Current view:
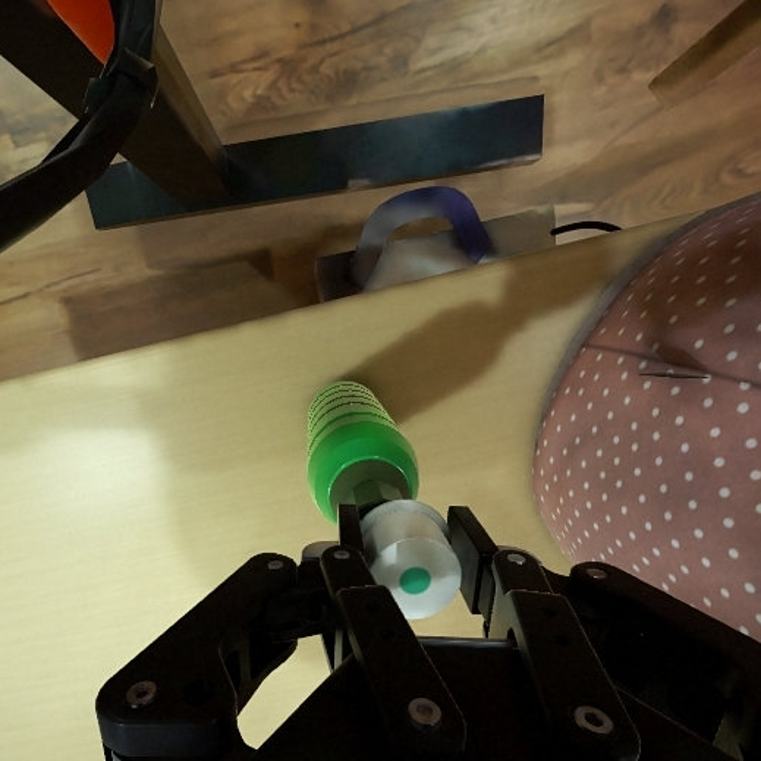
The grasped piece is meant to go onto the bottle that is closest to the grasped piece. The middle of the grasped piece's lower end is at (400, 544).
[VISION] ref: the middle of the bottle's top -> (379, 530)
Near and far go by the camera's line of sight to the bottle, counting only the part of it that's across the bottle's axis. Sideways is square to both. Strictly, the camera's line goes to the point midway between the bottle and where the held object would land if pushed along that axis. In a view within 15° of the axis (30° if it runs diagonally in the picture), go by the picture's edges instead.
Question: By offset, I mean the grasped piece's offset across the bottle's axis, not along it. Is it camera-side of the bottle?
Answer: Yes.
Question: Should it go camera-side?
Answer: No.
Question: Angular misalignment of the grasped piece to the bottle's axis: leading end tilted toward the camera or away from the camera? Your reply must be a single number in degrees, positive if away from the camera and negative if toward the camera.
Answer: 1
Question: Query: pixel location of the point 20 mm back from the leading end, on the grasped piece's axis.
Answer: (413, 574)
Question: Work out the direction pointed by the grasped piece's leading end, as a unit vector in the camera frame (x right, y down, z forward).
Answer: [-0.01, -0.33, 0.94]
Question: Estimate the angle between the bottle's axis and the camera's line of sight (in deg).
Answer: 29°
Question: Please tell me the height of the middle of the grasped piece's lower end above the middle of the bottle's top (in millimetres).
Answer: 22 mm
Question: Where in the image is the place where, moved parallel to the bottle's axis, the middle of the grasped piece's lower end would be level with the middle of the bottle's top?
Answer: (390, 517)
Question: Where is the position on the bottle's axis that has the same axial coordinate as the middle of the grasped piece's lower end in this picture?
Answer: (389, 558)
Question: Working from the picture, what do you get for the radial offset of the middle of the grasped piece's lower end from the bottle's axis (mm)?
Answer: 7 mm
